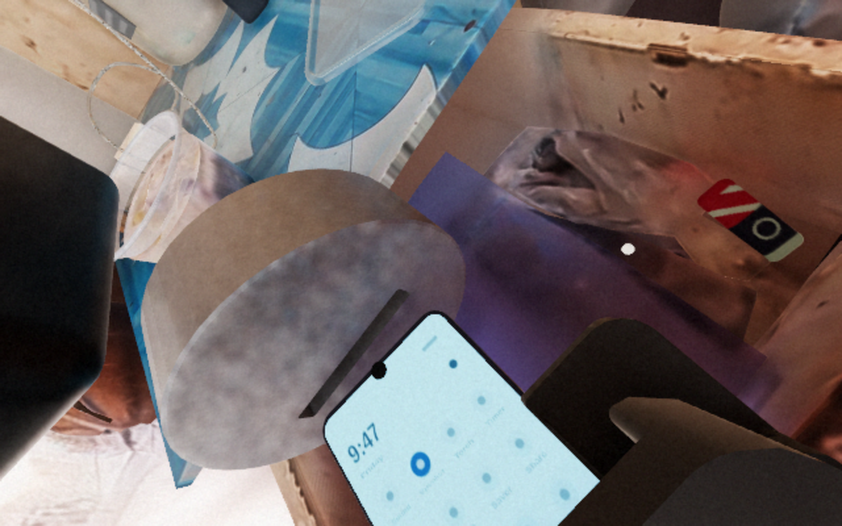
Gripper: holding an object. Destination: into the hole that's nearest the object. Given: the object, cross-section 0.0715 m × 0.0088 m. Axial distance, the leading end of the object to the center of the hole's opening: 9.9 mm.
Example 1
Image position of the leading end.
(379, 364)
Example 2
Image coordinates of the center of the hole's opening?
(353, 355)
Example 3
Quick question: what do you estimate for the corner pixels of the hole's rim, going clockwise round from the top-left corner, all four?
(398, 288), (411, 293), (314, 416), (296, 418)
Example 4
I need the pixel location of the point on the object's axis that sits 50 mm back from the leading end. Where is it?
(459, 472)
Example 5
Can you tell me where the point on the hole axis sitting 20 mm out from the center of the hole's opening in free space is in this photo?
(378, 391)
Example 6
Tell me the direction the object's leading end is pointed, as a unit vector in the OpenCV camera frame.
[-0.62, -0.59, 0.51]
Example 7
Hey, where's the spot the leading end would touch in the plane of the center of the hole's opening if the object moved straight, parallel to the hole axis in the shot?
(367, 348)
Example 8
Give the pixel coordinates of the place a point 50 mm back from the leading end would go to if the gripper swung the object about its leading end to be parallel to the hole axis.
(458, 471)
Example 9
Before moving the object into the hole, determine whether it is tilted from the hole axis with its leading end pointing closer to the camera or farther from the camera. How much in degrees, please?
closer, 4°
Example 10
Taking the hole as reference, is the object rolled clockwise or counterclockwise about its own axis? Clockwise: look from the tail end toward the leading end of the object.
clockwise
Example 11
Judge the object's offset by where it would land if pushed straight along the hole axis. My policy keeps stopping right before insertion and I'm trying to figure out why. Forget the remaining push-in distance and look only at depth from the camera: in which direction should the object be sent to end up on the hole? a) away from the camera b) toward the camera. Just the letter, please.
b
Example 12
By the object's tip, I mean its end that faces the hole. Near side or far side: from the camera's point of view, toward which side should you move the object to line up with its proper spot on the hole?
Near side
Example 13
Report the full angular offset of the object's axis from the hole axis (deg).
4°
